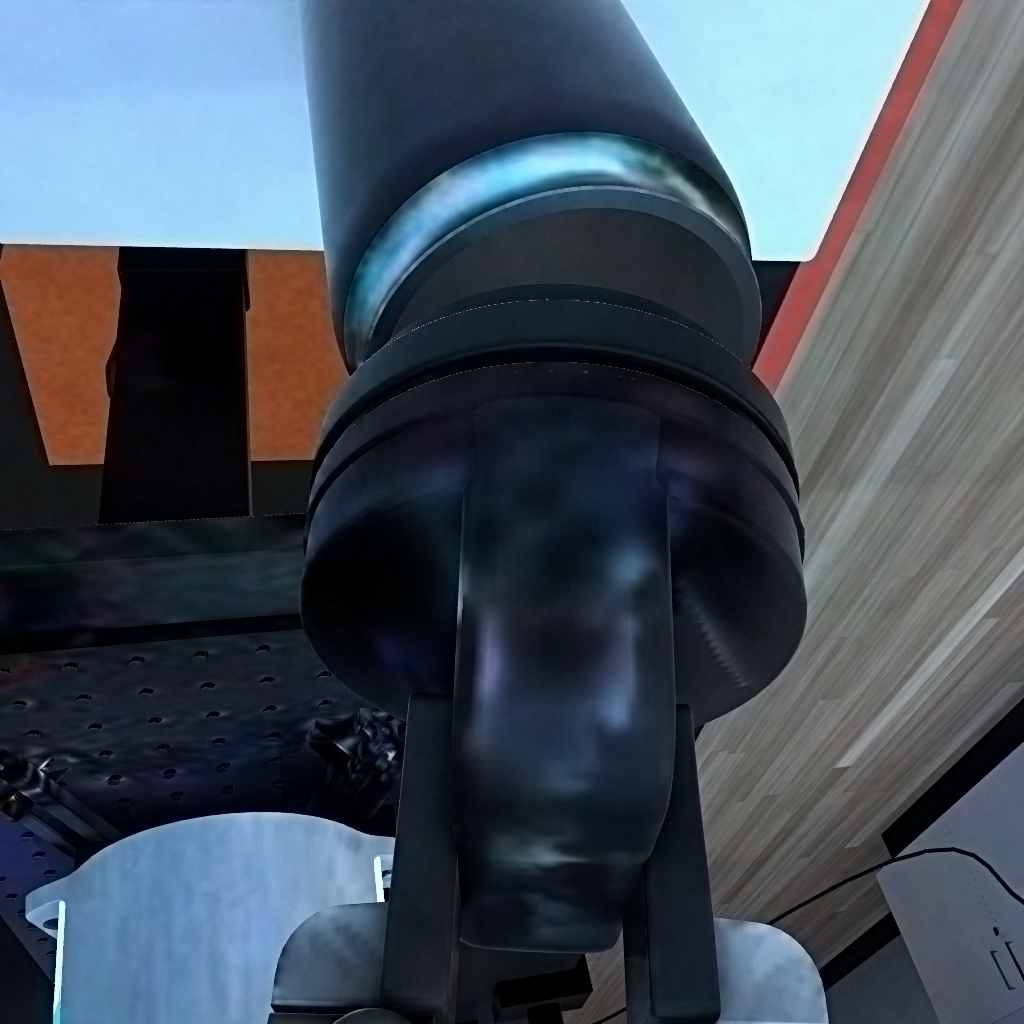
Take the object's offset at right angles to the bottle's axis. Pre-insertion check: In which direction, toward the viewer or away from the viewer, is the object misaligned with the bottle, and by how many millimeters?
Toward the viewer, 6.8 mm
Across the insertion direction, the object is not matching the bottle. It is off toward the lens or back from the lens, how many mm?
Toward the lens, 6.8 mm.
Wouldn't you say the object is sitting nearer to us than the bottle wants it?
Yes
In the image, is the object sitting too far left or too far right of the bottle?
Left
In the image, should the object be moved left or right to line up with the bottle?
Right
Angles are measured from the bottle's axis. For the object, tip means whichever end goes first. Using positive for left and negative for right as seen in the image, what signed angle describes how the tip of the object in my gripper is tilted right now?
-12.6°
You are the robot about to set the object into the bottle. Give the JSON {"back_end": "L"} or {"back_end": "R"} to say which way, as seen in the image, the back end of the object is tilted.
{"back_end": "L"}
